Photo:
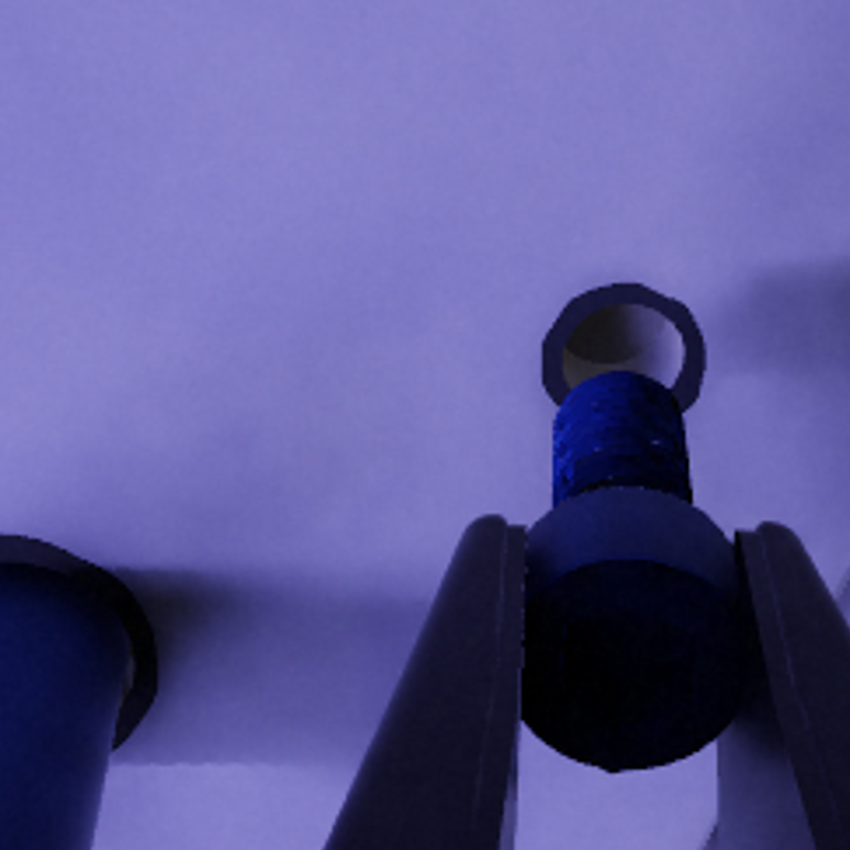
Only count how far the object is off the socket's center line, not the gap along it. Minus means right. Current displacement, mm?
1.4 mm
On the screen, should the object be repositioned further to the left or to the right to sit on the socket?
It should be repositioned further to the right.
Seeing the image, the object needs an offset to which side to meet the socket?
The right
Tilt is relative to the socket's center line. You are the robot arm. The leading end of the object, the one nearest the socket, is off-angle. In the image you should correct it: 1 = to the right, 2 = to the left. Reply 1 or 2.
2
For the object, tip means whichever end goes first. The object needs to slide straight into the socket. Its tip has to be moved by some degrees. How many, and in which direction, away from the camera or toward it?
2 degrees, toward the camera.
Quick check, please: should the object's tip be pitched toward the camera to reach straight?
Yes
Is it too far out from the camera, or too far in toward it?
Too far in toward the camera, 3.8 mm.
